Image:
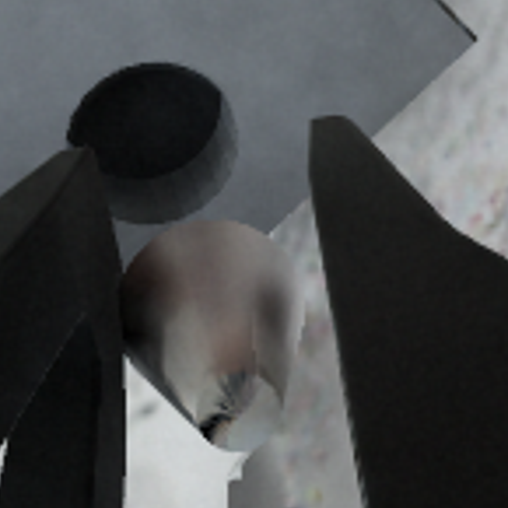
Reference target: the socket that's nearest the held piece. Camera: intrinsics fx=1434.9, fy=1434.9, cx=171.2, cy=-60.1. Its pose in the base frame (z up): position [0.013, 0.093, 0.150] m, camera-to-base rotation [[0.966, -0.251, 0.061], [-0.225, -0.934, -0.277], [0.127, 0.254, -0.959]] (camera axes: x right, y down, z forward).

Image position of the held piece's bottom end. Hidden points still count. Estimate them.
(209, 310)
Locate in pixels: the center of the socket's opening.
(152, 144)
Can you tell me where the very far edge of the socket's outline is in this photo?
(175, 221)
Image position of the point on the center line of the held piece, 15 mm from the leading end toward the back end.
(235, 393)
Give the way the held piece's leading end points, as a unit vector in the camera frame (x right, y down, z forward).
[-0.10, -0.15, 0.98]
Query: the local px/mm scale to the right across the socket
9.9
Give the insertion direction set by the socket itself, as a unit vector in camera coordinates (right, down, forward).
[-0.13, -0.25, 0.96]
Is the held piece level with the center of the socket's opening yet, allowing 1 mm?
no
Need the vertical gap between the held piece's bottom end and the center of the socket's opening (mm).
28 mm
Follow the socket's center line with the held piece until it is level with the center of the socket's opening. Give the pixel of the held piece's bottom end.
(168, 173)
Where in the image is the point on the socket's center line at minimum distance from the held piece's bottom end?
(191, 276)
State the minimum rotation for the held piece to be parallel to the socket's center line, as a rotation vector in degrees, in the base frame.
[6, 0, 0]
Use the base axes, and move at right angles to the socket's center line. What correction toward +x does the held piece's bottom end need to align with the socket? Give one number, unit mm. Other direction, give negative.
-1
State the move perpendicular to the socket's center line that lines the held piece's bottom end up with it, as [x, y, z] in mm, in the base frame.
[-0.8, 3.4, 0.0]
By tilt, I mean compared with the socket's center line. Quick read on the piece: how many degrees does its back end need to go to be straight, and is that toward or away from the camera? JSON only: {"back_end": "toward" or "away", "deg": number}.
{"back_end": "away", "deg": 6}
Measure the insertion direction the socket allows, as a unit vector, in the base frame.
[0.00, 0.00, -1.00]
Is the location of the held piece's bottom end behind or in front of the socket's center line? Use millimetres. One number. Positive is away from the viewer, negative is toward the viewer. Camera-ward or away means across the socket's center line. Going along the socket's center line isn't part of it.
3
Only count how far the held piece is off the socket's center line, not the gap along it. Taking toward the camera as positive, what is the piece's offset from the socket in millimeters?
-3 mm
